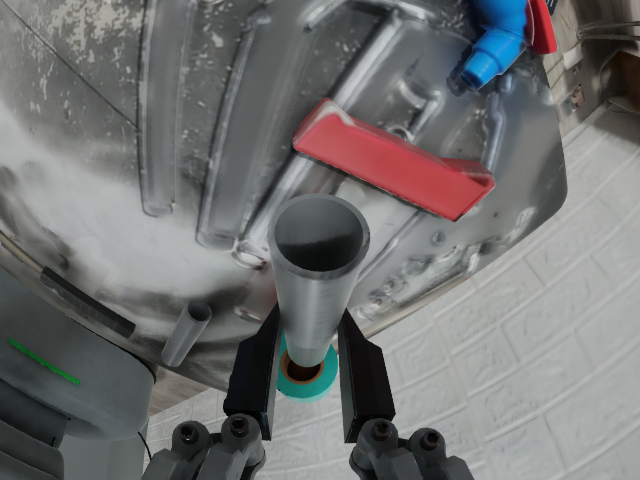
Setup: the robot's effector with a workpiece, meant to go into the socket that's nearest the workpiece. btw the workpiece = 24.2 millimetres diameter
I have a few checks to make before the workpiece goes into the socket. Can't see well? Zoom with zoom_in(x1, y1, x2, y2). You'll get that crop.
zoom_in(230, 280, 360, 410)
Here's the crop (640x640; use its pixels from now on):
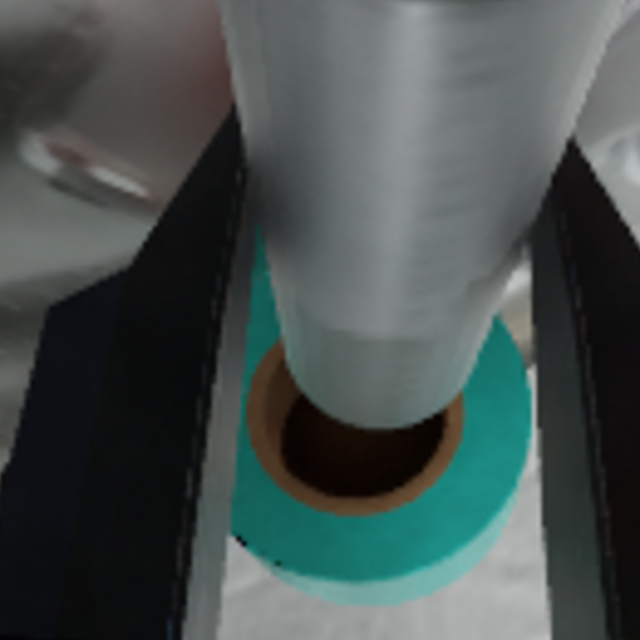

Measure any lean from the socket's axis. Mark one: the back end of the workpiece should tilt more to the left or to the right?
left

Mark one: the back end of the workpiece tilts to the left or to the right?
right

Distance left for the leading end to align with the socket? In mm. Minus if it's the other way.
4

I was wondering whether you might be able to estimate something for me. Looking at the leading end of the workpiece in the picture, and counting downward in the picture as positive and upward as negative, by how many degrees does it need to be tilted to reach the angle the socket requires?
+4°

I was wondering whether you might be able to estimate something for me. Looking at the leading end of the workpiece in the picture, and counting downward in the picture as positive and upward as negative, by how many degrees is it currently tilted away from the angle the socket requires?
-4°

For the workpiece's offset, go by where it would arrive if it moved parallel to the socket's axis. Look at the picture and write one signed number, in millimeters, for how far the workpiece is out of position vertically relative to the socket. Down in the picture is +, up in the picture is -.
-5 mm

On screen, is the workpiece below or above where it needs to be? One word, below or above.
above

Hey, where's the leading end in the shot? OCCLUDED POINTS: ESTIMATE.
x=380, y=335

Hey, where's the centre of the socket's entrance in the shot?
x=355, y=410

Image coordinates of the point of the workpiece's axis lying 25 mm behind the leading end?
x=385, y=288

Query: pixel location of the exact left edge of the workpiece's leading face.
x=283, y=332

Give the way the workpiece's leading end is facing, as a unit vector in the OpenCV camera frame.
[-0.06, 0.55, 0.83]

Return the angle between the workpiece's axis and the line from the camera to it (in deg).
12

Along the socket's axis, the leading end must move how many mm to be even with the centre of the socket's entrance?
Hard to tell from nearly end-on: about 12 to 33 mm. A side view would settle it.

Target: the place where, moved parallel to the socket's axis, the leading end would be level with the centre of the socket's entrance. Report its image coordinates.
x=387, y=376

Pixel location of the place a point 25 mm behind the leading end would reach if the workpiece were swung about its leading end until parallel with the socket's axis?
x=370, y=273
